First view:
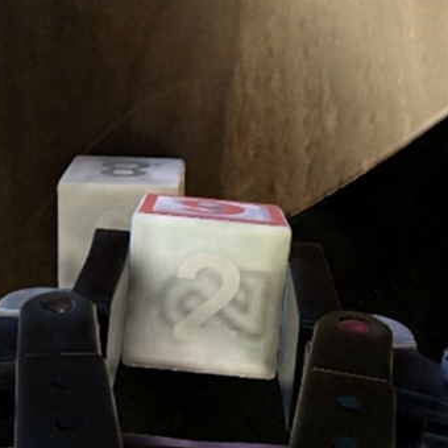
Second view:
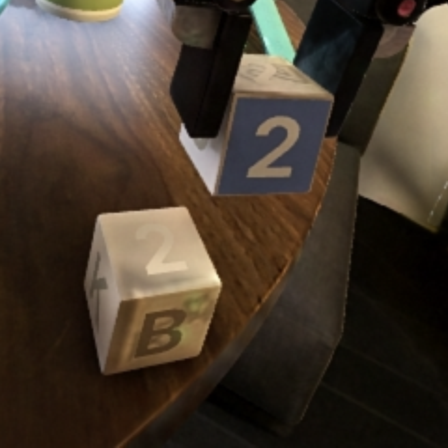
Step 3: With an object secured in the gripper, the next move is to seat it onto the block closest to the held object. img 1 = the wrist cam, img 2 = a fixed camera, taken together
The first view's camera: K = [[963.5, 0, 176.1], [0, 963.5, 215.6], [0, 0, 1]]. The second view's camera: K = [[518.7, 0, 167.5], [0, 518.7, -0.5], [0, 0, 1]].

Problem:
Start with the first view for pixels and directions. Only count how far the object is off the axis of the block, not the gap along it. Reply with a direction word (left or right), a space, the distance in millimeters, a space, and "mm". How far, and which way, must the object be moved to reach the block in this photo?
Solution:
left 21 mm

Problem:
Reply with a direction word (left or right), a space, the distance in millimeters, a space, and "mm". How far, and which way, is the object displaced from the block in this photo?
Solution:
right 21 mm

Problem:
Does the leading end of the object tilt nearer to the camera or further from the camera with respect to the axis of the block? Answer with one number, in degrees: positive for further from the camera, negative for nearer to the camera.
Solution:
7.8

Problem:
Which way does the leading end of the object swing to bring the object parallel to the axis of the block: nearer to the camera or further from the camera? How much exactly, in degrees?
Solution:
7.8° nearer

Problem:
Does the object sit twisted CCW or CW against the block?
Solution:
It sits twisted 3.5° CW.

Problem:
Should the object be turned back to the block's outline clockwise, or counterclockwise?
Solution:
counterclockwise

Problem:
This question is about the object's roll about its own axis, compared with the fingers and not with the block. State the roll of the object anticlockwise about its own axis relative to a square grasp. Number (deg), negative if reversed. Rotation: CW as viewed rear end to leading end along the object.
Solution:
-1.0

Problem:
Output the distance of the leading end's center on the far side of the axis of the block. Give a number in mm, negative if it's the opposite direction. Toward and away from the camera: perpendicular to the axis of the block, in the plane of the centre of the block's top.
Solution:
-7

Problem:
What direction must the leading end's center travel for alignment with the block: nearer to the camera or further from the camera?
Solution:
further
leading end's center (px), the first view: (205, 266)
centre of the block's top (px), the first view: (118, 242)
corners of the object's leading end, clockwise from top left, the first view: (143, 192), (281, 205), (267, 339), (132, 326)
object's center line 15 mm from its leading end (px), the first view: (205, 281)
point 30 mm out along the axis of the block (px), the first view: (103, 285)
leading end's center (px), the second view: (240, 165)
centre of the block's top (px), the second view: (157, 247)
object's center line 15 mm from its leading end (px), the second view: (250, 118)
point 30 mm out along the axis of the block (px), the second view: (179, 162)
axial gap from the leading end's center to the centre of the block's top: 25 mm
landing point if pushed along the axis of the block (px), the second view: (220, 230)
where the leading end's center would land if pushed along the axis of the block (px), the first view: (207, 232)
